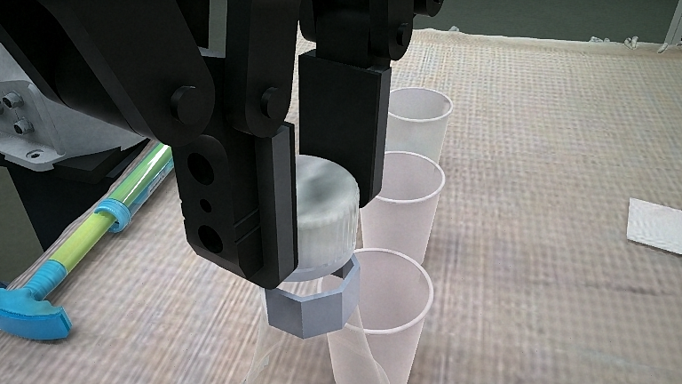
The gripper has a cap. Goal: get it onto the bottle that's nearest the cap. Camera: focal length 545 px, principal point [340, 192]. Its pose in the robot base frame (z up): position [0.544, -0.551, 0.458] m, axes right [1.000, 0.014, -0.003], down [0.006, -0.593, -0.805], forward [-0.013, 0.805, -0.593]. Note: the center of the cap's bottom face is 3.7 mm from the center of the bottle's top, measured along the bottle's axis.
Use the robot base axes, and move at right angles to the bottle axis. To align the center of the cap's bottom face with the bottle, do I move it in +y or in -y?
-y
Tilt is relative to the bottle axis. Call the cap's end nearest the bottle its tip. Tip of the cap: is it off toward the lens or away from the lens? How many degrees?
Toward the lens, 3.0°
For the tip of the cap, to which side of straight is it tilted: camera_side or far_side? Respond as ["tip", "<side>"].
["tip", "camera_side"]
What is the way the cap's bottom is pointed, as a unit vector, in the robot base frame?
[-0.04, -0.06, -1.00]
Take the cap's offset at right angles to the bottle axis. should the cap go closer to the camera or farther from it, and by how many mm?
closer to the camera, 4.6 mm
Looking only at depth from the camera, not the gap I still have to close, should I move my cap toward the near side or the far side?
Toward the near side.
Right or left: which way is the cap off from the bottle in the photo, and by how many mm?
Left, 3.0 mm
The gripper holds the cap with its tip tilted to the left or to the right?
The tip is tilted to the left.
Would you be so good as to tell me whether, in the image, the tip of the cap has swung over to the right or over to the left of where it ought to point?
It has swung 2.5° over to the left.
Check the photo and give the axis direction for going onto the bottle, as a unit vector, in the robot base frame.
[0.00, 0.00, -1.00]
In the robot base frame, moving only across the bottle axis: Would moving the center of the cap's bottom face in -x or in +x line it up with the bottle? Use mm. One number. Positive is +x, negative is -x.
3.5
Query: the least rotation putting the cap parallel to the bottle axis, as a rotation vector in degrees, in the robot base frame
[3, -2, 0]
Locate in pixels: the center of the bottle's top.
[307, 262]
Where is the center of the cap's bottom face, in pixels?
[294, 240]
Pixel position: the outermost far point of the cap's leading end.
[292, 205]
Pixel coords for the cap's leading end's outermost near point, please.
[296, 282]
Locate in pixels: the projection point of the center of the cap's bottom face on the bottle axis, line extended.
[306, 251]
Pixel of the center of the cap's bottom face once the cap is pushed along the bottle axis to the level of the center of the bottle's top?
[295, 251]
